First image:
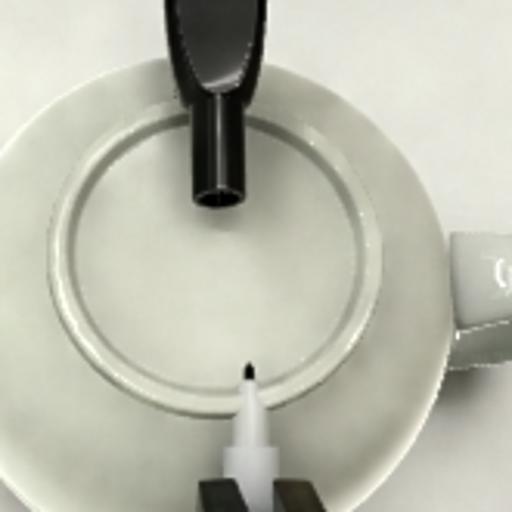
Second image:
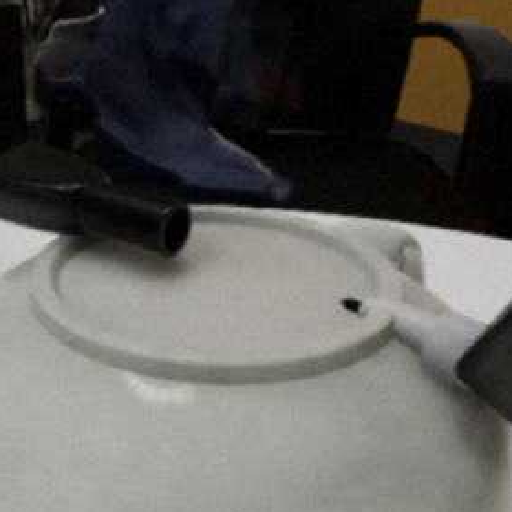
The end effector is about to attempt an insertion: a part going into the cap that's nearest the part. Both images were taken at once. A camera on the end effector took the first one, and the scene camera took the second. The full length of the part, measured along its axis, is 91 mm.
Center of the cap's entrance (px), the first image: (219, 199)
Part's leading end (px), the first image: (248, 360)
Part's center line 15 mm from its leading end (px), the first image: (250, 441)
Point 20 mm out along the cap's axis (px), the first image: (221, 304)
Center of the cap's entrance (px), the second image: (176, 230)
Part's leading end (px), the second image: (339, 300)
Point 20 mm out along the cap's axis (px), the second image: (278, 259)
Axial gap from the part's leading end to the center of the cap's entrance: 0.0289 m
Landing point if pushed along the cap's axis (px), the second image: (192, 255)
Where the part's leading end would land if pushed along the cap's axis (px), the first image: (244, 212)
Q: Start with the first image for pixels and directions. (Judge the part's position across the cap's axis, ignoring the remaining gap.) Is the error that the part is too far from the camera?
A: Yes
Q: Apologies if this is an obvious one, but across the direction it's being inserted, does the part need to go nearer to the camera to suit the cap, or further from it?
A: nearer
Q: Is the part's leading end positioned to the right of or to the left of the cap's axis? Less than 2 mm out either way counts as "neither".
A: Right
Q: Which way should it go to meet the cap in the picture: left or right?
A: Left
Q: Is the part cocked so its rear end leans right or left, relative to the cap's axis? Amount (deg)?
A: Left, 1°
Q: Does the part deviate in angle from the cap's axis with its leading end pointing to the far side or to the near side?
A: Near side
